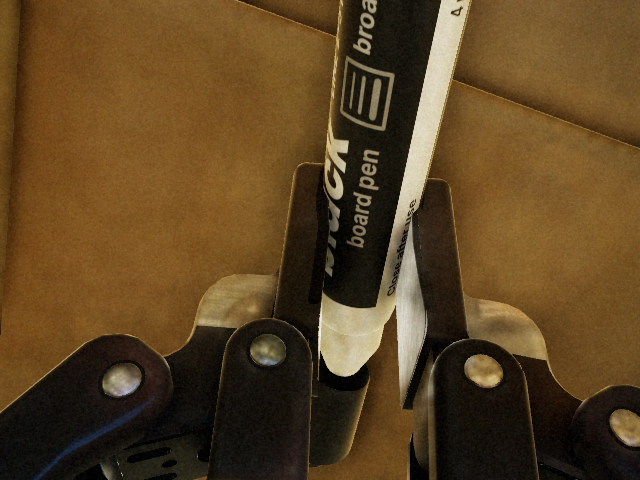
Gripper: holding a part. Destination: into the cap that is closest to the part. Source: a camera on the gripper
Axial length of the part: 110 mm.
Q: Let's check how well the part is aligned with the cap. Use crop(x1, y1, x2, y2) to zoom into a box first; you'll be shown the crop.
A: crop(230, 190, 520, 480)
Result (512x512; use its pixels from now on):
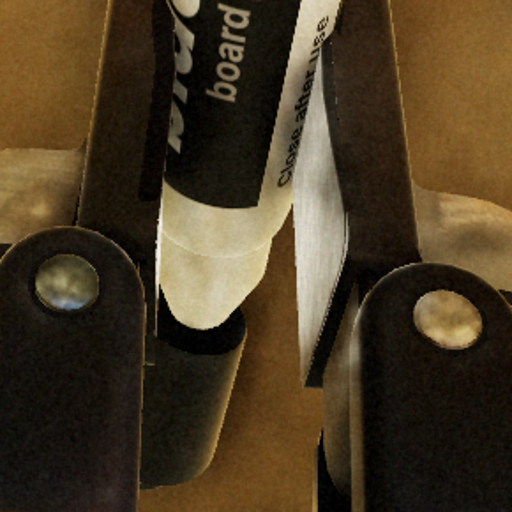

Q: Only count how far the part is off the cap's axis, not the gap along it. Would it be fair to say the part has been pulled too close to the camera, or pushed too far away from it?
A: pulled

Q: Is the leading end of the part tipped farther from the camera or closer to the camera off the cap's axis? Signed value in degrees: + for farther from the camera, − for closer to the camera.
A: 14

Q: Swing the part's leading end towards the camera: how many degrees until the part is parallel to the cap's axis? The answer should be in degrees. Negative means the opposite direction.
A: 14

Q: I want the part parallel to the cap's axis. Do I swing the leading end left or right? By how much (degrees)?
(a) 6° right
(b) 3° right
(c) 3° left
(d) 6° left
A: d

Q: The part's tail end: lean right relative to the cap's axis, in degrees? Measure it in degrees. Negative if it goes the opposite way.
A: -6

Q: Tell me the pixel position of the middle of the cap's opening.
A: (192, 316)

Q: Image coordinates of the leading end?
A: (199, 303)

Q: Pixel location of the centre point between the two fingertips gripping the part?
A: (240, 30)

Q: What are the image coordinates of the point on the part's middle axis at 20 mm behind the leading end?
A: (217, 200)

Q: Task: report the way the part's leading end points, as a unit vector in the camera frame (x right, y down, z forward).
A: [-0.08, 0.72, 0.68]

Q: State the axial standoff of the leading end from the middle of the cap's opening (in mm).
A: 6.5

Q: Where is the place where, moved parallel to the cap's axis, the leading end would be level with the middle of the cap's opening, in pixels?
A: (186, 339)

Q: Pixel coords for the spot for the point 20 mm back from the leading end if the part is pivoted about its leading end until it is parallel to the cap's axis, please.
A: (243, 181)
